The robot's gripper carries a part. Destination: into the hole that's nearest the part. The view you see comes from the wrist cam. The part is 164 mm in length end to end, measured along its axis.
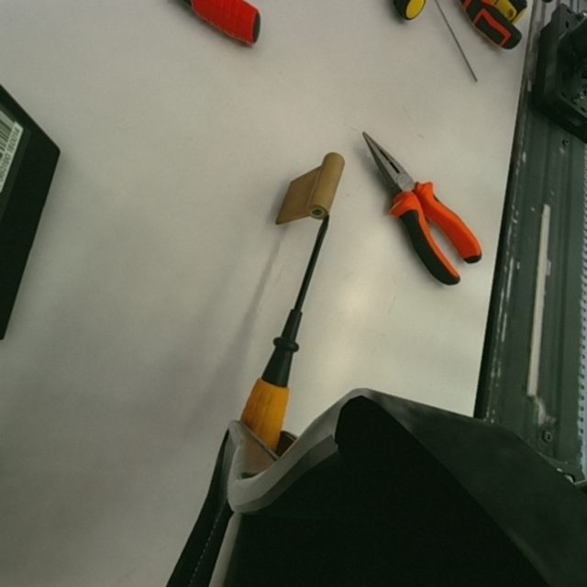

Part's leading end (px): [327, 216]
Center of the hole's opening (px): [317, 212]
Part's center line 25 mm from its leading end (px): [316, 249]
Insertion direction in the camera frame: [0.30, -0.92, 0.24]
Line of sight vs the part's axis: 55 deg
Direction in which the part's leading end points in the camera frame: [0.31, -0.92, 0.24]
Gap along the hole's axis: 1.7 mm
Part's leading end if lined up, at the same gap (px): [316, 214]
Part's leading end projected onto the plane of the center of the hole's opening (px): [327, 214]
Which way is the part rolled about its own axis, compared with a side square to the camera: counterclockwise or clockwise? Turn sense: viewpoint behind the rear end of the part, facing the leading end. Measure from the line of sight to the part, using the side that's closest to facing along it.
Clockwise
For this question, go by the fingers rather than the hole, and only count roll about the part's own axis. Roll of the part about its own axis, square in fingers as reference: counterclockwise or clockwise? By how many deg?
Hard to tell from this view: somewhere between 29 deg clockwise and 9 deg counterclockwise. A closer look or another angle would help.
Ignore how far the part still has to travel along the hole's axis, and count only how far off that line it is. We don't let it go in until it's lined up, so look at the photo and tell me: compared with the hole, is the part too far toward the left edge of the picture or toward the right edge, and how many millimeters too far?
Toward the right edge, 7.2 mm
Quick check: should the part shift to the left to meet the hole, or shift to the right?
It should shift to the left.
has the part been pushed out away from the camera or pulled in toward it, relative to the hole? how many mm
pulled in toward the camera, 1.7 mm
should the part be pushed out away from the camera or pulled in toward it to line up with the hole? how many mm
pushed out away from the camera, 1.7 mm
